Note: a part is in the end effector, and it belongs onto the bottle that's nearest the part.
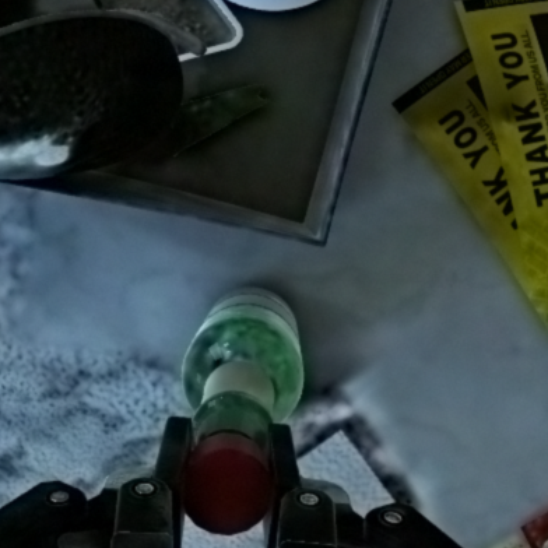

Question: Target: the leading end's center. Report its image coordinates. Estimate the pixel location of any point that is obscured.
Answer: (226, 473)

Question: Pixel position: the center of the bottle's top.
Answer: (228, 459)

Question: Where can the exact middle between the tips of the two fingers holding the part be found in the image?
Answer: (226, 448)

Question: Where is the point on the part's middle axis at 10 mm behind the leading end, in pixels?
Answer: (226, 486)

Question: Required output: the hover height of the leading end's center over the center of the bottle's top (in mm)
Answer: 1.6 mm

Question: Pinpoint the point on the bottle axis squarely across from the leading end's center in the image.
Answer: (227, 461)

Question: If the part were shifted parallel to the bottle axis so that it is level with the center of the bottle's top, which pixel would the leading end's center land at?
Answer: (227, 471)

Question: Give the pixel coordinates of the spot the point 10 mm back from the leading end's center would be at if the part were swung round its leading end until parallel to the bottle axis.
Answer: (223, 489)

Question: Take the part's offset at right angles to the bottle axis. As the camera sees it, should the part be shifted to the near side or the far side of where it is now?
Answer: the near side

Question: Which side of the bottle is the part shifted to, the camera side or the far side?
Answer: The far side, 3.5 mm.

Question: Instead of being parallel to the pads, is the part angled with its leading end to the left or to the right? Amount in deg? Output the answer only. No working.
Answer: 0°
